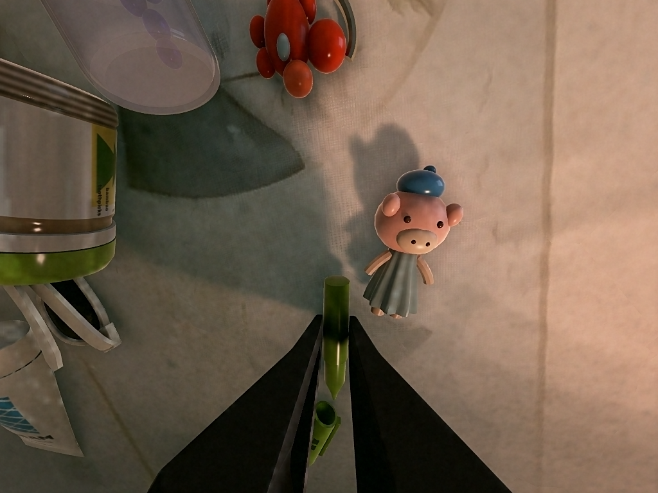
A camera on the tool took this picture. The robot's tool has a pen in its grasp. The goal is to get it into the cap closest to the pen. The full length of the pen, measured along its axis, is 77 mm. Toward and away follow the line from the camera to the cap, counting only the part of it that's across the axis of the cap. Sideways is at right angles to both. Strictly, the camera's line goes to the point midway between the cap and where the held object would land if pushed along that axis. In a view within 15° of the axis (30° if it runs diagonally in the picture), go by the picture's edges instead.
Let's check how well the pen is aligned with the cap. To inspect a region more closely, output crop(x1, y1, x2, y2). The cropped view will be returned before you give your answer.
crop(280, 330, 380, 430)
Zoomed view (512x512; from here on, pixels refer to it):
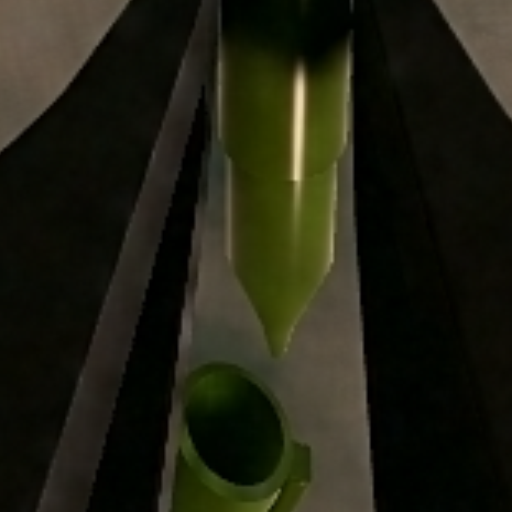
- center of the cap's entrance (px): x=235, y=426
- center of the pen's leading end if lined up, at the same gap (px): x=275, y=351
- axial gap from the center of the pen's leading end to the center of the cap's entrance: 12.5 mm
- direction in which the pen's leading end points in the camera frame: [-0.01, 0.97, 0.24]
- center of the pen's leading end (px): x=277, y=352
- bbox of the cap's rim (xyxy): [186, 371, 283, 486]
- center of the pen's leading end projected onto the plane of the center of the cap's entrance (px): x=236, y=427
